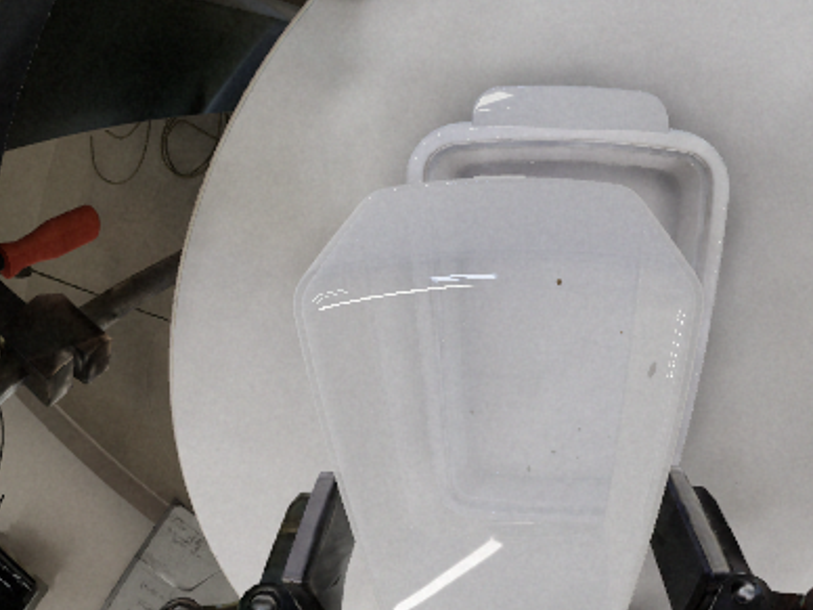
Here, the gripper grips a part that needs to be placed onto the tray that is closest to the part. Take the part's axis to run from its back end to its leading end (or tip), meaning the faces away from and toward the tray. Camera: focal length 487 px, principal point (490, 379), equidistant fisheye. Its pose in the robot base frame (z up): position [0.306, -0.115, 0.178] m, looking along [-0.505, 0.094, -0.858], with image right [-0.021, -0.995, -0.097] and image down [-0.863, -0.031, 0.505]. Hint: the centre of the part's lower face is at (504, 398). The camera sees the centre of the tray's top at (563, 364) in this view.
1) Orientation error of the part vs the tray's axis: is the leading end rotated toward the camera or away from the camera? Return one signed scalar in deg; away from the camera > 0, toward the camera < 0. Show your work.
Leading end at (504, 398)
50 mm back along its center line: (502, 504)
If it were straight, that would be at (489, 502)
The difference has a component of 1.8 px away from the camera
At about 2.7 px/mm, that's 1.8 / 2.7 = 0.7 mm
Its back end leans asin(0.7 / 50) = 1° that way, so its leading end points toward the camera
Answer: -1
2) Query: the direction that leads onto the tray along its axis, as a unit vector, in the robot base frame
[0.00, 0.00, -1.00]
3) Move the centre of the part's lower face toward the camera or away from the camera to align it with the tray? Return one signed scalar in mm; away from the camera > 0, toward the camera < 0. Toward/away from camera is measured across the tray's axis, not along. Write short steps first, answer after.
Leading end at (504, 398), tray at (563, 364)
Gap along the axis ≈ 7.5 mm
Pushed straight on, it lands at (505, 387)
Its miss has a component of 25.3 px away from the camera
Scale that way ≈ 2.49 px/mm
Offset = 25.3 / 2.49 = 10.2 mm
Answer: -10.2
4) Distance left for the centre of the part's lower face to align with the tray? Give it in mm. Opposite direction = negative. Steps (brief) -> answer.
Leading end at (504, 398), tray at (563, 364)
Gap along the axis ≈ 7.5 mm
Pushed straight on, it lands at (505, 387)
Its miss has a component of 57.3 px left
Scale that way ≈ 2.87 px/mm
Offset = 57.3 / 2.87 = 20.0 mm
Answer: -20.0
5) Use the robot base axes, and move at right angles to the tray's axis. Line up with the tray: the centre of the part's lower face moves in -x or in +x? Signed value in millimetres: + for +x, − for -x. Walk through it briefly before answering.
Move right ≈ 20.0 mm, along [-0.01, -1.00, 0.00]
Move away from the camera ≈ -10.2 mm, along [-1.00, 0.01, 0.00]
x: 20.0 × -0.01 + -10.2 × -1.0 = 10.0 mm
Answer: 10.0
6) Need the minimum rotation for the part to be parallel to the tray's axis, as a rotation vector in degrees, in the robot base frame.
[-4, 1, 0]
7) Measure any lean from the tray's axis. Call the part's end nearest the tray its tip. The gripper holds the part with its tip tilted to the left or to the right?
The tip is tilted to the left.
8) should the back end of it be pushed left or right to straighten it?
left
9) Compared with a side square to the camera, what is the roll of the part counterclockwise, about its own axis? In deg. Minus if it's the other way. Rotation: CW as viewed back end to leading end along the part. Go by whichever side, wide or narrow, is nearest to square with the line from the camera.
2
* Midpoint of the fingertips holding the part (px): (501, 466)
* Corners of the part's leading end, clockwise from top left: (349, 183), (651, 178), (604, 538), (408, 538)
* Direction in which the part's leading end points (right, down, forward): [0.03, -0.52, 0.86]
